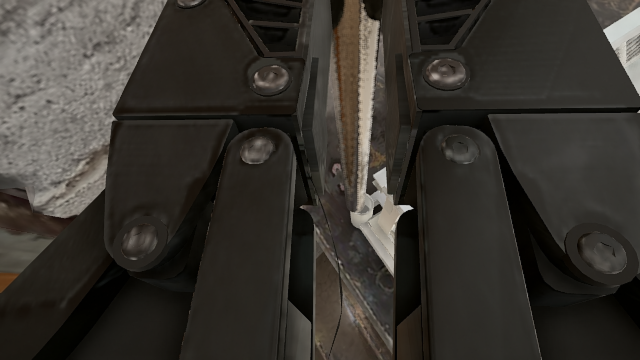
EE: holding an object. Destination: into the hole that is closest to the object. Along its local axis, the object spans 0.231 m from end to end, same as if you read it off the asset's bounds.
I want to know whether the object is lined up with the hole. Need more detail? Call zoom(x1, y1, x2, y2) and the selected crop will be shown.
zoom(310, 140, 410, 240)
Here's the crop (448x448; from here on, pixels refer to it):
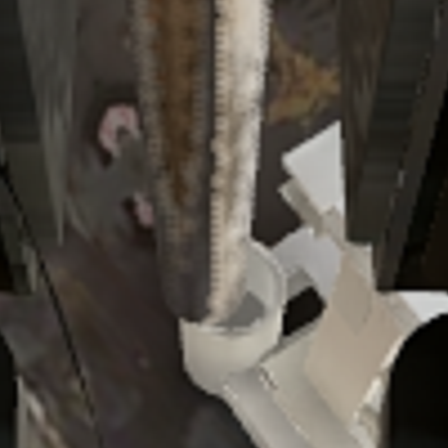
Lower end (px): [203, 284]
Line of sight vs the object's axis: 14.6°
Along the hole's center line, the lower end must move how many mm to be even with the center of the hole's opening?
Can't tell exactly from this far: probably 0 to 21 mm. A closer look would settle it.
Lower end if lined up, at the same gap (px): [231, 284]
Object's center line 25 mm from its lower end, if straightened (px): [201, 244]
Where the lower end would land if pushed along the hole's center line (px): [203, 287]
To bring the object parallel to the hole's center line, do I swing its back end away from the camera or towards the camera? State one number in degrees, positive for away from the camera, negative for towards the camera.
1.4
